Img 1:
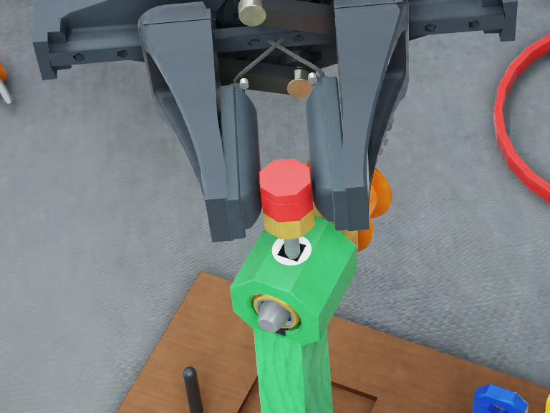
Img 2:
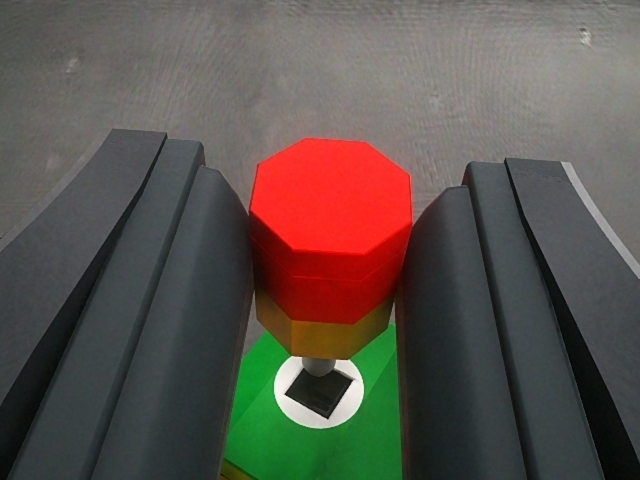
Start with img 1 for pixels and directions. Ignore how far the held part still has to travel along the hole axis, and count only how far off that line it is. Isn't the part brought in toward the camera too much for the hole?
Yes
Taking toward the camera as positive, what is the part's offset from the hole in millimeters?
3.0 mm
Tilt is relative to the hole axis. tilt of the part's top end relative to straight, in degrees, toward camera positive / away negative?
-5°
